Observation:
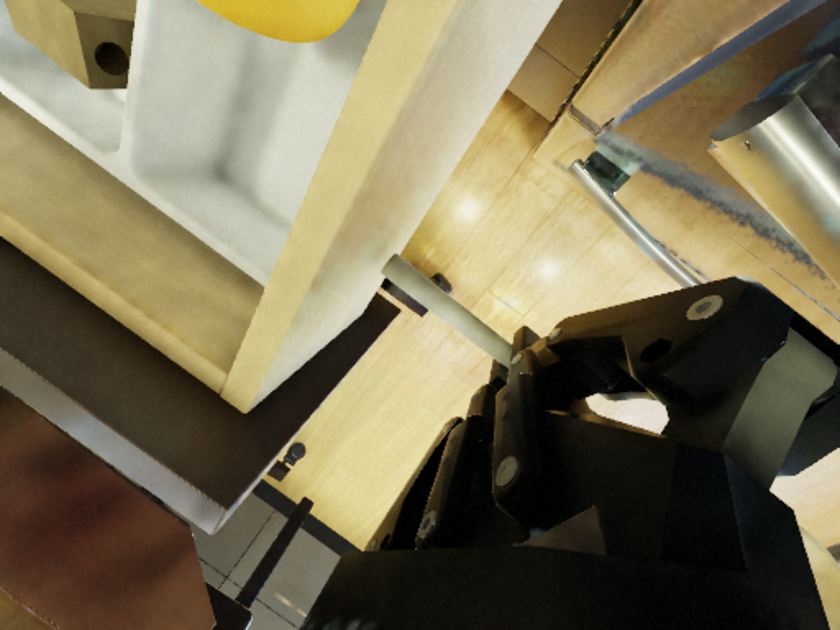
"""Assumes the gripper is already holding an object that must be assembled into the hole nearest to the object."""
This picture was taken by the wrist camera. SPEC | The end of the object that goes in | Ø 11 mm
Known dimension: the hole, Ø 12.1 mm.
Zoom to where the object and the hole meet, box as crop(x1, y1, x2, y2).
crop(0, 0, 510, 510)
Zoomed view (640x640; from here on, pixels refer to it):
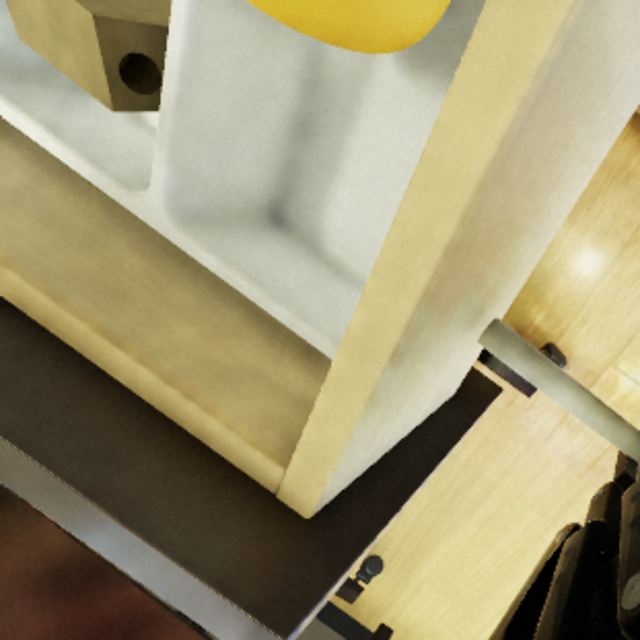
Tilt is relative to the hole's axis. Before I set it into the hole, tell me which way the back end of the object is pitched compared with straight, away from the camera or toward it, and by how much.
Away from the camera by 4°
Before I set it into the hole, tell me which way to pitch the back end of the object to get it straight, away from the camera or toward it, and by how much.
Toward the camera by 4°
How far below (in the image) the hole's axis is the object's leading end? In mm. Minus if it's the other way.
-4.5
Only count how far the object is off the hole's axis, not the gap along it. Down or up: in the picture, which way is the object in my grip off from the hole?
up
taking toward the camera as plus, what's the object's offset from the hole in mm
-1.8 mm
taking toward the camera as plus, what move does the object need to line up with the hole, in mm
+1.8 mm
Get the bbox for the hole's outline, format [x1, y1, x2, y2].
[118, 52, 161, 94]
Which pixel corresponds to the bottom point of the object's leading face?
[476, 341]
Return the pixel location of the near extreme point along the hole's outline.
[121, 59]
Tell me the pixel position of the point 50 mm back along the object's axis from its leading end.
[599, 417]
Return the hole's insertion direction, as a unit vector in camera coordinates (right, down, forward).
[-0.79, -0.62, -0.03]
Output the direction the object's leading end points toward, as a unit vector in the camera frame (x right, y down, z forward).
[-0.79, -0.61, -0.10]
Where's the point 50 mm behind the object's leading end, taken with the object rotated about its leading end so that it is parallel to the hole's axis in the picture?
[601, 419]
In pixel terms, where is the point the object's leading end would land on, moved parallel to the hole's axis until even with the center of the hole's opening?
[154, 67]
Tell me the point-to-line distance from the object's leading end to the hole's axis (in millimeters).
4.9 mm
